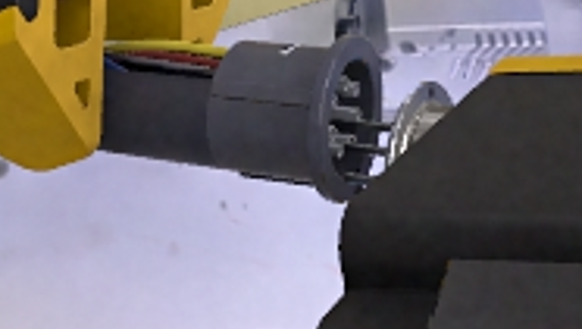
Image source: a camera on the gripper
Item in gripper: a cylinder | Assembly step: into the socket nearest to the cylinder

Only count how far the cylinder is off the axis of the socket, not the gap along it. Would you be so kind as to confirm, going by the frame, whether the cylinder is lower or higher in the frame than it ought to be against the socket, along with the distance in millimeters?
Lower, 6.6 mm
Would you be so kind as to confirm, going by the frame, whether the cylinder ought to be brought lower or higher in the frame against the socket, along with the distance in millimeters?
Higher, 6.6 mm
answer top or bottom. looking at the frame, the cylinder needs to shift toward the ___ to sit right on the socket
top
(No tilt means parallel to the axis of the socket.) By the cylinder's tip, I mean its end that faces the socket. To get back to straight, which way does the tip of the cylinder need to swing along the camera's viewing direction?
Toward the camera
